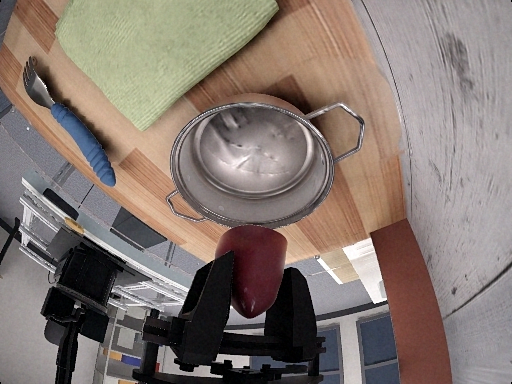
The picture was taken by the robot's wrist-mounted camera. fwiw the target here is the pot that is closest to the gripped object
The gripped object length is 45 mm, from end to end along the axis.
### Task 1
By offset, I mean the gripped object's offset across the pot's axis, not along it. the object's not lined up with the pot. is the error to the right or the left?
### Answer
to the right
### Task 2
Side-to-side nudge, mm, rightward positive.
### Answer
-2.9 mm
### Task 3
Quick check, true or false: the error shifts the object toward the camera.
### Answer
False
